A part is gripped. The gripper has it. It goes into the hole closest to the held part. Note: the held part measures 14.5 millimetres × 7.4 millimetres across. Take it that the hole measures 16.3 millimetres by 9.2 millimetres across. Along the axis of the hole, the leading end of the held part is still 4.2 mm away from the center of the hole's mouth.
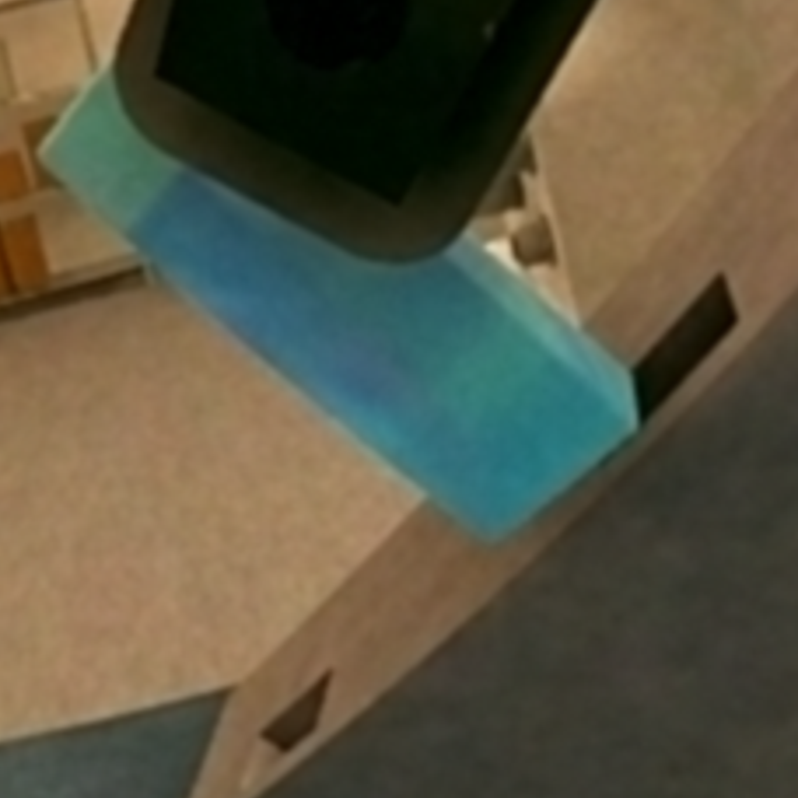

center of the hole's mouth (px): [662, 368]
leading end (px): [564, 462]
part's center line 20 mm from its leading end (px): [355, 286]
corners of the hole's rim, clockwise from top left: [722, 268], [740, 321], [597, 470], [595, 407]
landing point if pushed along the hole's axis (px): [608, 490]
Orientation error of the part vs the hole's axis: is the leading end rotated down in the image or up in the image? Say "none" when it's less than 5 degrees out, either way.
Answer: down
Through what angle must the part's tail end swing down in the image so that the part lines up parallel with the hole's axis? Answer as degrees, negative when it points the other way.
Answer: +7
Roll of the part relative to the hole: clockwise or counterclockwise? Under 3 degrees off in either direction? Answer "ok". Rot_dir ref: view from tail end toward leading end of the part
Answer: ok
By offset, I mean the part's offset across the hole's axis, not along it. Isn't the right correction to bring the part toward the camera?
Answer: No
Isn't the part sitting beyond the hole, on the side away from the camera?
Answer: No
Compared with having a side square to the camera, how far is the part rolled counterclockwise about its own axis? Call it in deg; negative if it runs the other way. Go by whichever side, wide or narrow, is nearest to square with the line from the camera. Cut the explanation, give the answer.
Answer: -25
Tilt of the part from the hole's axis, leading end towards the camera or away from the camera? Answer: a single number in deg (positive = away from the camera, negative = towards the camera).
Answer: +3
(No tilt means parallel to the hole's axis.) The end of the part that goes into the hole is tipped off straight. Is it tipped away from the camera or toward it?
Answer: away
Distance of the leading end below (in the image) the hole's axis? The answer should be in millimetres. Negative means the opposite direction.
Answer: +9.9
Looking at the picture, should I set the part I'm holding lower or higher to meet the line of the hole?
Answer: higher
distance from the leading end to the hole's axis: 10.9 mm
